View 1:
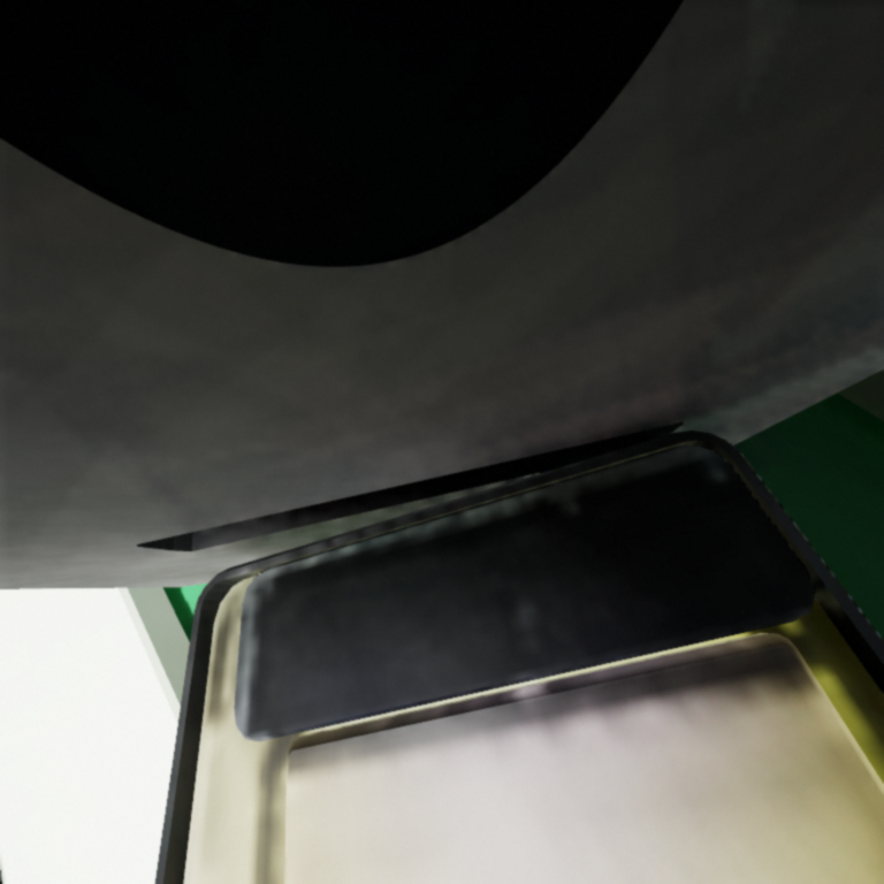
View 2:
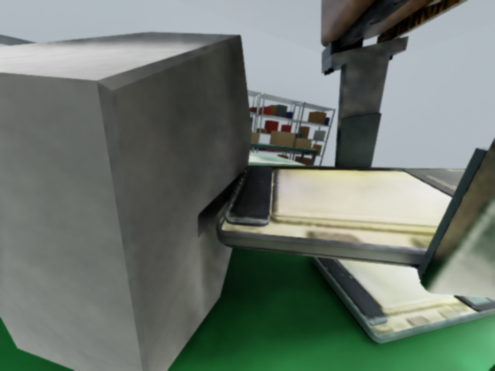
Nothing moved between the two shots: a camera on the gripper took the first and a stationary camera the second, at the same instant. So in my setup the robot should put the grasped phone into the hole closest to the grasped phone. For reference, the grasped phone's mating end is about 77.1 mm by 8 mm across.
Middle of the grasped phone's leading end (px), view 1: [438, 512]
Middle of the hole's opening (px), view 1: [421, 490]
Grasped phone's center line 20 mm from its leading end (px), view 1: [471, 669]
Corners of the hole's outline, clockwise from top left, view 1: [131, 545], [687, 420], [650, 447], [187, 552]
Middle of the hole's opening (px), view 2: [228, 192]
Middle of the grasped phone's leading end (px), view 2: [235, 192]
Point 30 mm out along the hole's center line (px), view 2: [278, 200]
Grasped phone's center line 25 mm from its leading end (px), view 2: [276, 194]
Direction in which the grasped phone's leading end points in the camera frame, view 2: [-0.99, -0.04, 0.17]
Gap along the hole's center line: 3.8 mm
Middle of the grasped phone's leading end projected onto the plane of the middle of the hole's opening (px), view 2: [229, 191]
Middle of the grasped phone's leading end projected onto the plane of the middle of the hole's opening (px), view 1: [433, 488]
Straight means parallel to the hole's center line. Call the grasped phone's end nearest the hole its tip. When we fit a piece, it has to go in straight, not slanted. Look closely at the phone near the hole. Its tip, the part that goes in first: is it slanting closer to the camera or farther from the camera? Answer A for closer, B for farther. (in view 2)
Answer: B
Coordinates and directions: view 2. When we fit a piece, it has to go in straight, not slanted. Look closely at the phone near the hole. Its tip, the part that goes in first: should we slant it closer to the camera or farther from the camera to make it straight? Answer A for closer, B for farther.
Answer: A
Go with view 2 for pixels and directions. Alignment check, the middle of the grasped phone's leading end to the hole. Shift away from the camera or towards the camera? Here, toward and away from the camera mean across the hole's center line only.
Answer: Towards
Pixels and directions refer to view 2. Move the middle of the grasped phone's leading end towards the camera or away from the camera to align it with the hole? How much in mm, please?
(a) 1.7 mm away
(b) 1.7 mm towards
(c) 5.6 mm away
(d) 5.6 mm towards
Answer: b
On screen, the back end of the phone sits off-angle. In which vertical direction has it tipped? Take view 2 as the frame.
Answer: Up
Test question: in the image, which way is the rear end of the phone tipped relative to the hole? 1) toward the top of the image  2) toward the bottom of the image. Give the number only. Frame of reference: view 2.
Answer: 1
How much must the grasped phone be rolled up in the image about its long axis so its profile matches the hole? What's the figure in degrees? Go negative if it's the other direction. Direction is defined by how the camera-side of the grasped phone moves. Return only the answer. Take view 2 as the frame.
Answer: 11
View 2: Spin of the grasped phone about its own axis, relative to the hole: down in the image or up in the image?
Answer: Down
